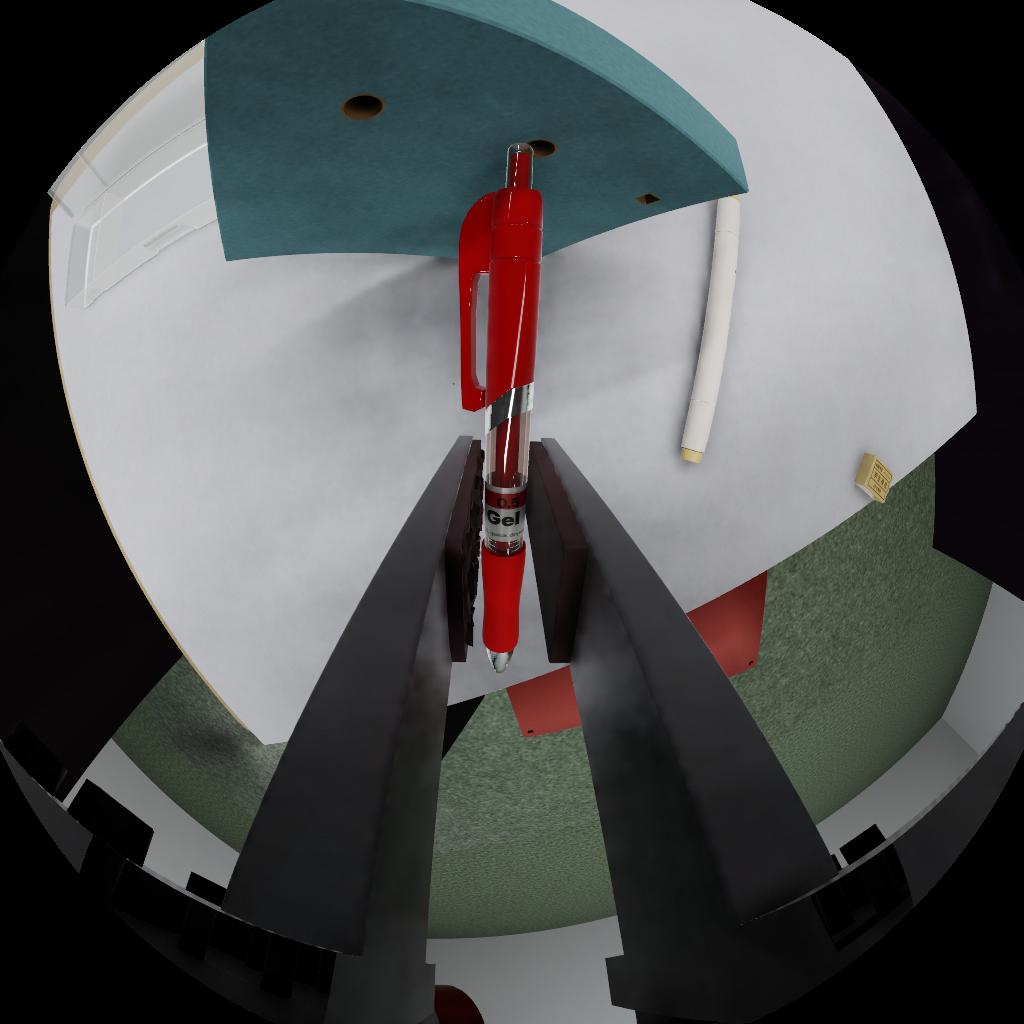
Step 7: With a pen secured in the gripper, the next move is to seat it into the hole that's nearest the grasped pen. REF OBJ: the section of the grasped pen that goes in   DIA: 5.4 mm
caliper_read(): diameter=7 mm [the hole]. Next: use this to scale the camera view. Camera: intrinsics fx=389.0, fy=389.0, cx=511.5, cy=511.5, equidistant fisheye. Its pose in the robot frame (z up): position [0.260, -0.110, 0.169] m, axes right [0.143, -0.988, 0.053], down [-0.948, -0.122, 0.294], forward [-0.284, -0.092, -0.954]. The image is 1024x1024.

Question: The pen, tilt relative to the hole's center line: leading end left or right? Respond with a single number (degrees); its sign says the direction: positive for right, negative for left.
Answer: +6
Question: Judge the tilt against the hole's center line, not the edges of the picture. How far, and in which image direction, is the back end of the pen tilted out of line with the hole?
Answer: 6° to the left
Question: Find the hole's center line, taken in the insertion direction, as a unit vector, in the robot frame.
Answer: [0.98, 0.19, 0.00]
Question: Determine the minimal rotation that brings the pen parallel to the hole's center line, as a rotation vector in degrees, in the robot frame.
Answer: [-2, 12, 4]
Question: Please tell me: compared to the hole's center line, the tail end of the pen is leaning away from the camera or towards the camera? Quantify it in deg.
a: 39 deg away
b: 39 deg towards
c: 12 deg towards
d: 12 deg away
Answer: d
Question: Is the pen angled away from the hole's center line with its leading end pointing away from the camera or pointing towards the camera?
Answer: Towards
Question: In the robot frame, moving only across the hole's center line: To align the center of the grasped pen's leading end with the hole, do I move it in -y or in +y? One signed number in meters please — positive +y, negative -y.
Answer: -0.0042
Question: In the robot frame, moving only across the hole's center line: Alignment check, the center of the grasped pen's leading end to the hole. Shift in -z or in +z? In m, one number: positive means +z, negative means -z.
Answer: -0.0034
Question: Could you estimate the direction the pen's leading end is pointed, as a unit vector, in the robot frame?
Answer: [0.97, 0.11, 0.22]
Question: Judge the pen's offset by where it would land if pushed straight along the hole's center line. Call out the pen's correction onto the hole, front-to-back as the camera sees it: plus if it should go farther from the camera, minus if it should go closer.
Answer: +4.0 mm
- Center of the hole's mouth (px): [538, 148]
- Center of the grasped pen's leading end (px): [520, 145]
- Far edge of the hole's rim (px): [539, 156]
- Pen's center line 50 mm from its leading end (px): [511, 363]
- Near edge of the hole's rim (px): [538, 140]
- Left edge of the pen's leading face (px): [508, 145]
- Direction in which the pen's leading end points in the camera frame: [0.04, -0.87, -0.50]
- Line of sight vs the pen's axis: 66 deg
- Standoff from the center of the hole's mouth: 0.0016 m
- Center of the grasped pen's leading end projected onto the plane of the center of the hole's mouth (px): [520, 140]
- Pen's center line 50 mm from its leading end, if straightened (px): [534, 365]
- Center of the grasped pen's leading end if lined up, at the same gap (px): [539, 153]
